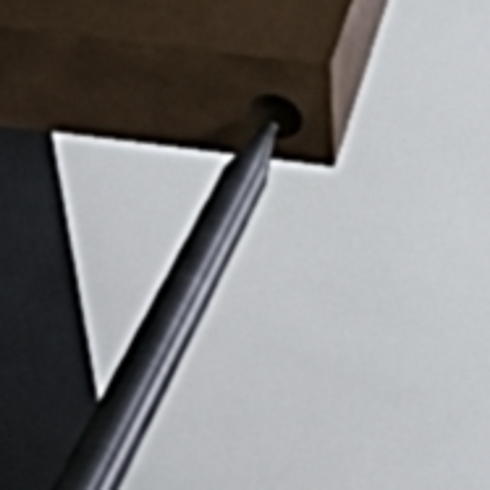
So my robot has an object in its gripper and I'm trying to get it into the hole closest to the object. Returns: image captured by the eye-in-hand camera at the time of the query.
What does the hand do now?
Swing the object's tail end 4 deg right and 9 deg farther from the camera, pivoting on its leading end. Shift the object 3 mm farther from the camera. Then slide it straight in.
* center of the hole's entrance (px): (274,116)
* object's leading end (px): (271,124)
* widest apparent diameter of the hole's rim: 58 px
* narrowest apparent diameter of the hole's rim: 42 px
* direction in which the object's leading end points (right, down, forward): [0.18, -0.38, 0.91]
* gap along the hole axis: 5 mm
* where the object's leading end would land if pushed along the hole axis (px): (282,96)
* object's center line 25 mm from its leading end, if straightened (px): (209,288)
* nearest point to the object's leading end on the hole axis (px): (263,145)
